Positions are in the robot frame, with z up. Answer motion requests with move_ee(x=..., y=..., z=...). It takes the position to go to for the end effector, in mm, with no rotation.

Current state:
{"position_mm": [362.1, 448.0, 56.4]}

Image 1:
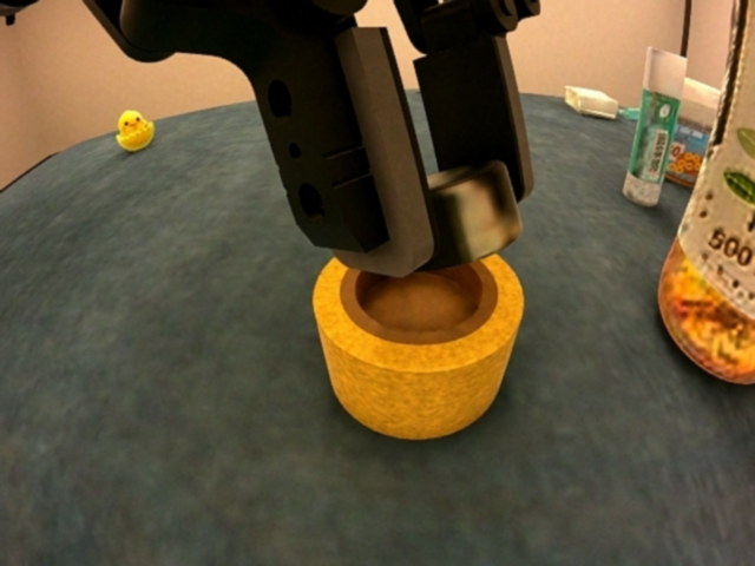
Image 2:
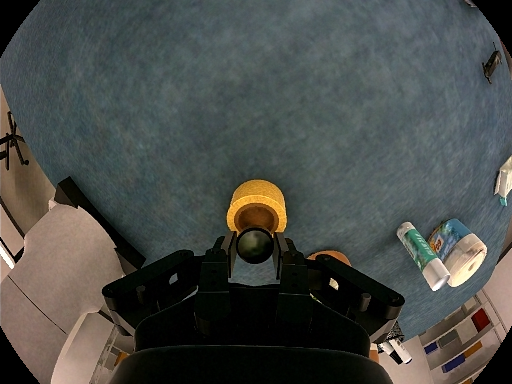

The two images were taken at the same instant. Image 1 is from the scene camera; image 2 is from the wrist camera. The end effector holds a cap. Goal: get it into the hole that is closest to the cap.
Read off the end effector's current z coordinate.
56.4 mm
